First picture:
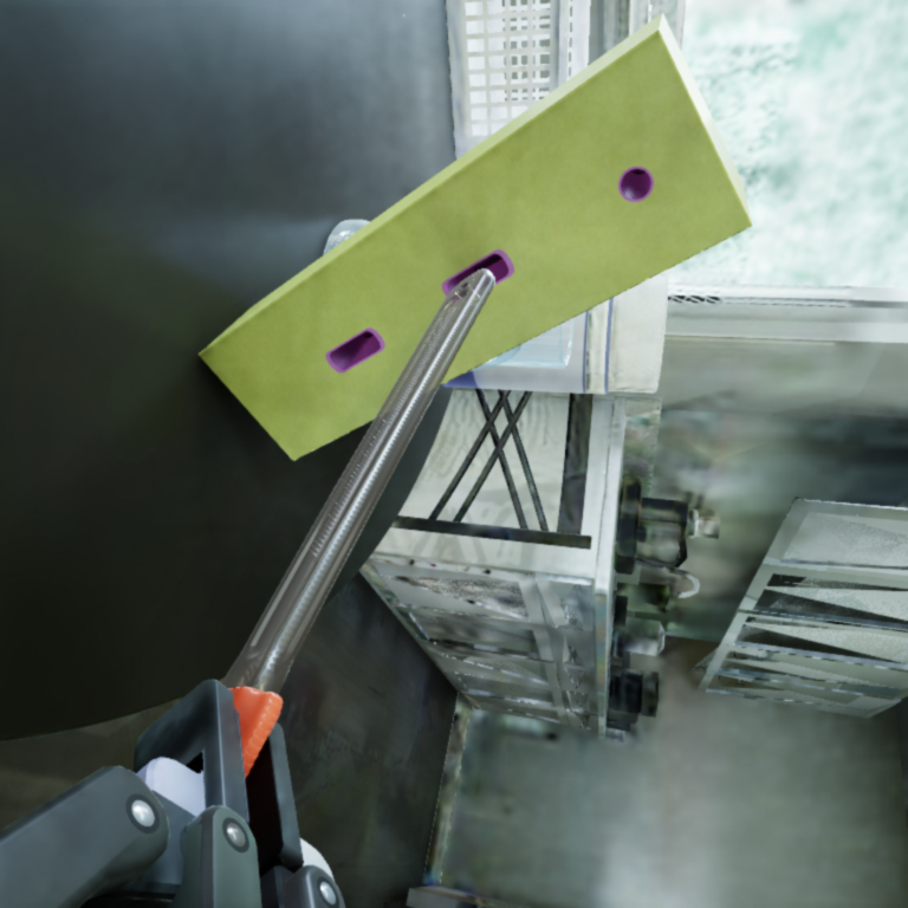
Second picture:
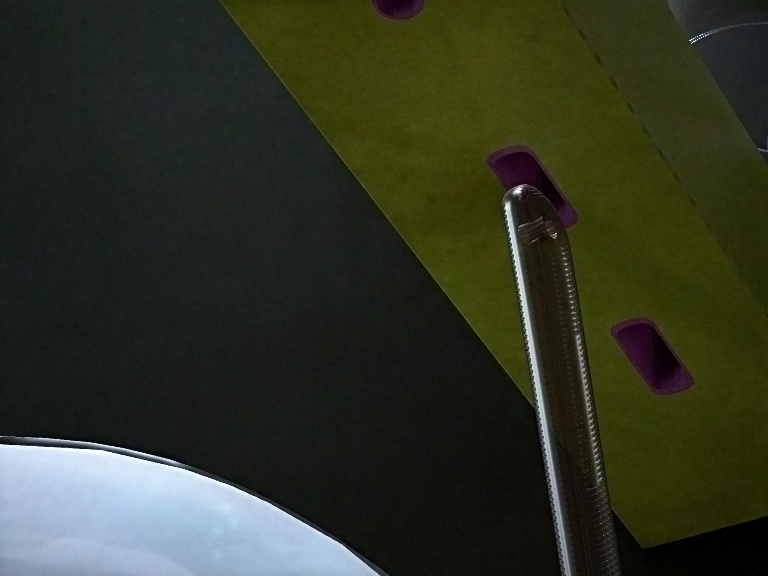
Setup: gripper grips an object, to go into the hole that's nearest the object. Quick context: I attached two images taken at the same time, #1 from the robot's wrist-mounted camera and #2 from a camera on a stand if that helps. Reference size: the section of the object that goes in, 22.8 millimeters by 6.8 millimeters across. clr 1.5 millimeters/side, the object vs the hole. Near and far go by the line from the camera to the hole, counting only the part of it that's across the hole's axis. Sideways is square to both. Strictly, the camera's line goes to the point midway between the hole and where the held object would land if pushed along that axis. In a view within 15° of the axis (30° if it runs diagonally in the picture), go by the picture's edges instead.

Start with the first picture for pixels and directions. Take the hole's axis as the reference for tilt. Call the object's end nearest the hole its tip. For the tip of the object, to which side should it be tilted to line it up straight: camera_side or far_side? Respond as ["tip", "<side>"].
["tip", "far_side"]
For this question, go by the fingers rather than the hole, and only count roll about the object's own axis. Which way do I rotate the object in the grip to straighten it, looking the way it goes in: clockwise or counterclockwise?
clockwise
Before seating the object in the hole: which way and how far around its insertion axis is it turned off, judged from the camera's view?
counterclockwise 4°
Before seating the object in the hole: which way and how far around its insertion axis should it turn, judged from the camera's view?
clockwise 4°
